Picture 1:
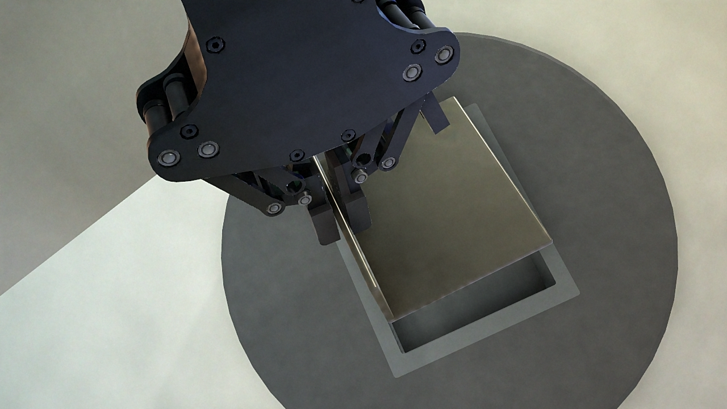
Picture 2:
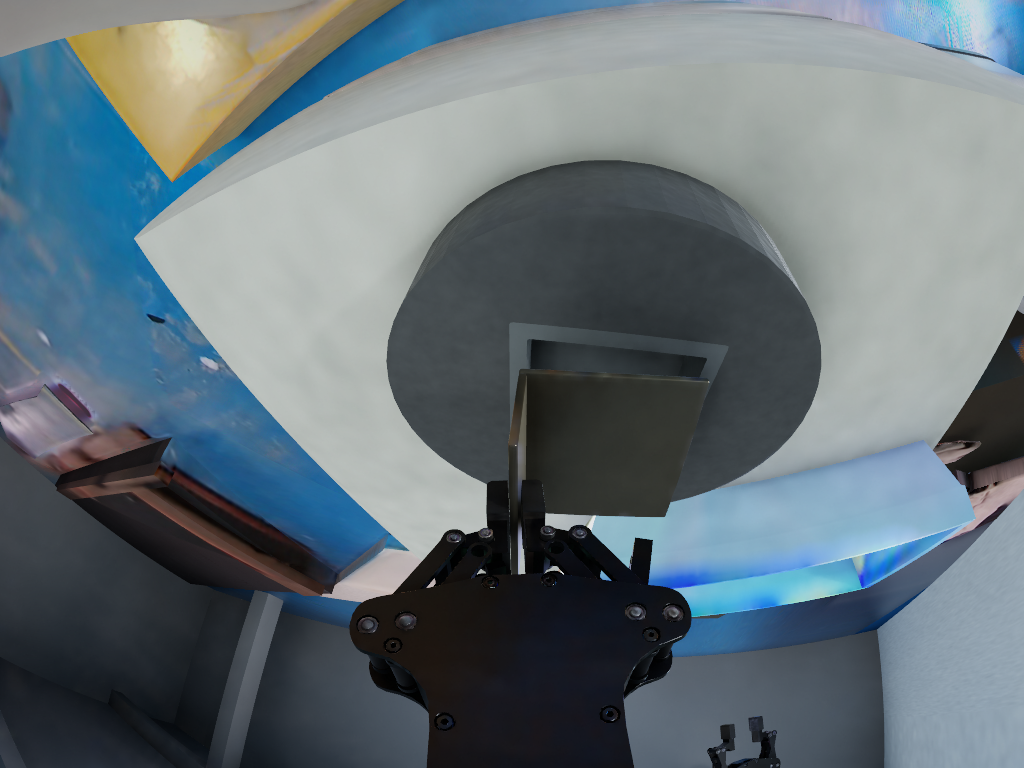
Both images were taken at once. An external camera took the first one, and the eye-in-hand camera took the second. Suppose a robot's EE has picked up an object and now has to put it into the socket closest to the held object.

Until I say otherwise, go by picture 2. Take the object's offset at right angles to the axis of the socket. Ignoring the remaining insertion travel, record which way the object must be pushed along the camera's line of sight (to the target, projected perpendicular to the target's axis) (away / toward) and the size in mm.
Away, 9.2 mm

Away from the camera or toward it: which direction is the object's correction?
Away from the camera.

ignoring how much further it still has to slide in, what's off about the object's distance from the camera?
it's too close

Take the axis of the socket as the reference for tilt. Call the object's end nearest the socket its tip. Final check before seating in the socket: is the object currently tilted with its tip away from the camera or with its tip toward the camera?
It is tilted with its tip 12.3° away from the camera.

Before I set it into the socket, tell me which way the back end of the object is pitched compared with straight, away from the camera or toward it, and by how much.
Toward the camera by 12.3°

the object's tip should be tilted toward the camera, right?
yes

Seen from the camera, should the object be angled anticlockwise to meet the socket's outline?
No

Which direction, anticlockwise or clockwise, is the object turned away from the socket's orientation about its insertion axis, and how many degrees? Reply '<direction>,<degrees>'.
anticlockwise,2.1

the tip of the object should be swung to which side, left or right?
right

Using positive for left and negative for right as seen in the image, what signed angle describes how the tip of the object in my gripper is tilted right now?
3.7°

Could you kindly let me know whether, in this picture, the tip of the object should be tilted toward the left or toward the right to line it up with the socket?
The tip should be tilted toward the right.
